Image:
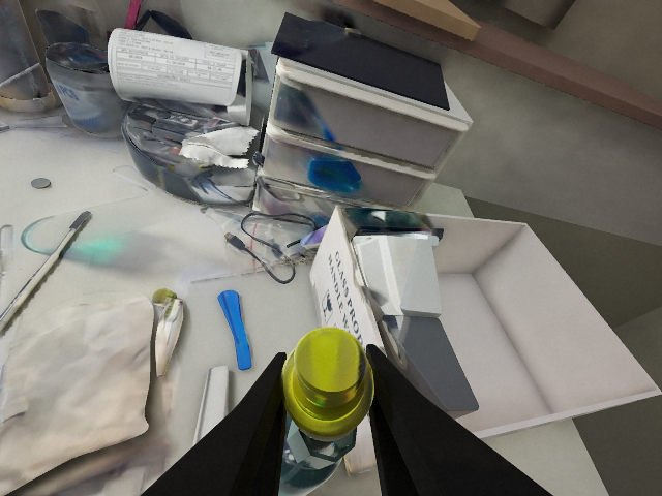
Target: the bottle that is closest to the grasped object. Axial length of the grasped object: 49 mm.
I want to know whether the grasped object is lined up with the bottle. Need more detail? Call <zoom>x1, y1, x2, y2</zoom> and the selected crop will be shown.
<zoom>190, 266, 420, 496</zoom>
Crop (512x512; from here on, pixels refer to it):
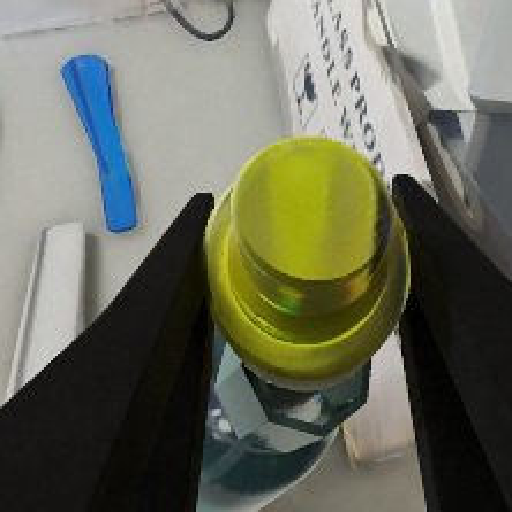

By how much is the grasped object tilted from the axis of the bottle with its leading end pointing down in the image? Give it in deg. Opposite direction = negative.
-7

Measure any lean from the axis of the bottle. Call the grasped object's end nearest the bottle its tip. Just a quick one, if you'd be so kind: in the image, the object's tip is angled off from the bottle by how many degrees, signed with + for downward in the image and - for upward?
-7°

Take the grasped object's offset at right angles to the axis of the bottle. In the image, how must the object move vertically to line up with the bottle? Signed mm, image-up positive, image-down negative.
-7.3 mm

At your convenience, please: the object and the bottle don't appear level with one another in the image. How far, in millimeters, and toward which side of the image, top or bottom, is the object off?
Toward the top, 7.3 mm

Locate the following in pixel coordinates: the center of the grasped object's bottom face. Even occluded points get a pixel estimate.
[302, 286]

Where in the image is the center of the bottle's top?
[310, 353]

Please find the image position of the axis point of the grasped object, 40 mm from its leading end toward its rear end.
[309, 228]

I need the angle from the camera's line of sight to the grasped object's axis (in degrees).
9 degrees

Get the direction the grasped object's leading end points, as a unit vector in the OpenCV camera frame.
[-0.03, 0.56, 0.83]

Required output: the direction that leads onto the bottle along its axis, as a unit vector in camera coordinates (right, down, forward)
[-0.30, 0.63, 0.72]

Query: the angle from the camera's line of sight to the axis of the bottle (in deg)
20 degrees

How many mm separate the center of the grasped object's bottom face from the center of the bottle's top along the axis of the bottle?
10.8 mm

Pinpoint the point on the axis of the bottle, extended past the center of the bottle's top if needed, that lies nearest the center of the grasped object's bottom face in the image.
[330, 338]

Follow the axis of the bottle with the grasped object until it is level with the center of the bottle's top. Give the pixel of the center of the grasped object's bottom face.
[284, 304]
